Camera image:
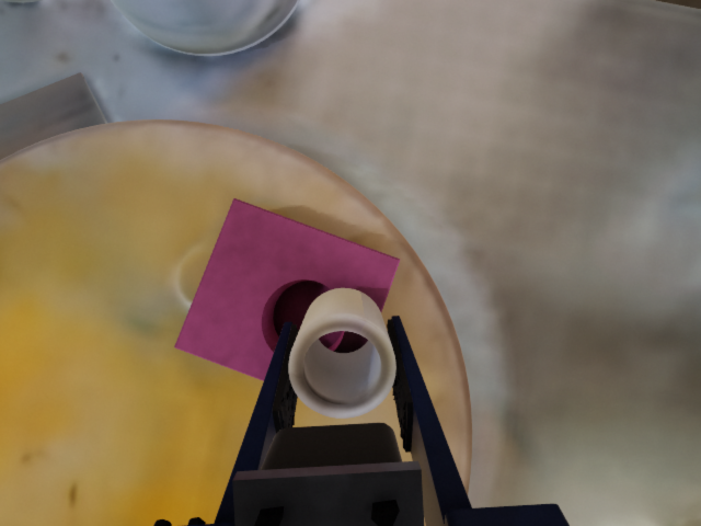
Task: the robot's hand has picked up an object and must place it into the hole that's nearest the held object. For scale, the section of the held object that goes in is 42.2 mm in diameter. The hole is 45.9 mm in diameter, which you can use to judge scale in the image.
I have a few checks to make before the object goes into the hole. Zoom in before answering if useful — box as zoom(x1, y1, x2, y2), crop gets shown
zoom(200, 240, 450, 490)
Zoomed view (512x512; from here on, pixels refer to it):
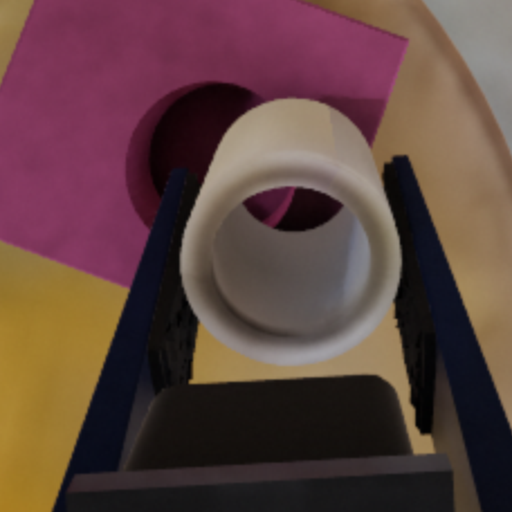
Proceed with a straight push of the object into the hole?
Not yet. Tilt the object's back end 13 degrees up in the image, pivoting on its leading end. Shift the object 22.0 mm left and 1.8 mm up in the image. Then guide it straight in.
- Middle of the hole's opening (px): (211, 167)
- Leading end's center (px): (293, 176)
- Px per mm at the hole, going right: 3.8
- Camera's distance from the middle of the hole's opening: 18.4 cm
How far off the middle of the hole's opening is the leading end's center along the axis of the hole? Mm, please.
Hard to tell when looking along the axis: probably 0 to 17 mm. A side view would settle it.
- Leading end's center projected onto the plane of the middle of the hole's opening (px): (293, 174)
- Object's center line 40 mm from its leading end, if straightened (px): (292, 201)
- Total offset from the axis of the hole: 22.0 mm
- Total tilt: 13 degrees
